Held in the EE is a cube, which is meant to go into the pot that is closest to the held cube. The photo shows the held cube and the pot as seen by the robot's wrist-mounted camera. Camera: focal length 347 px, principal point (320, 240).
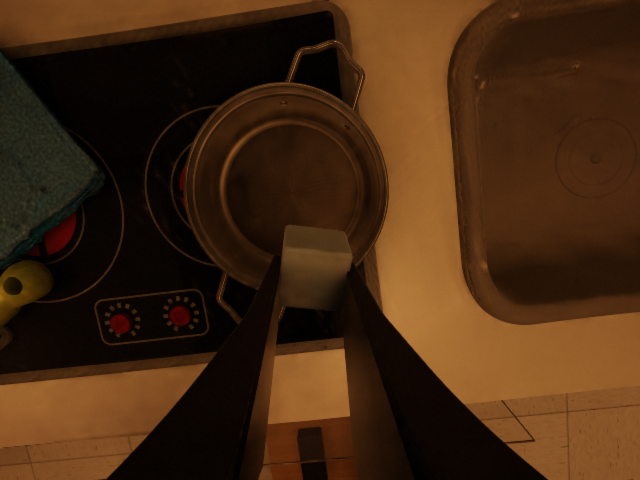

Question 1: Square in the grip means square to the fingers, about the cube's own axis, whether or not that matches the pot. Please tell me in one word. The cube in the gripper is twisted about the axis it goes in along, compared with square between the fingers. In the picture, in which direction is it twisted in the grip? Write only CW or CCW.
CW

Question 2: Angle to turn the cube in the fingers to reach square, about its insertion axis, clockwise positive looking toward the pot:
-5°

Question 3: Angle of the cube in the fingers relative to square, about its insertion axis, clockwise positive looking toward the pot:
+5°

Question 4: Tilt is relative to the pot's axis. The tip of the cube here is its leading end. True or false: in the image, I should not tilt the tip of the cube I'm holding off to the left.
True

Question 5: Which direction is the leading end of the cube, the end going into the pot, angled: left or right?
left

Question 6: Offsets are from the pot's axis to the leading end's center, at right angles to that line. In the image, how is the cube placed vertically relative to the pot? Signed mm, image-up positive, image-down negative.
-24.5 mm

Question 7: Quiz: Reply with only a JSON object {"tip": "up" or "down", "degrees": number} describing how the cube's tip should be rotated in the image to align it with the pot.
{"tip": "down", "degrees": 16}

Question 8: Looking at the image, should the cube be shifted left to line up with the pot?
Yes
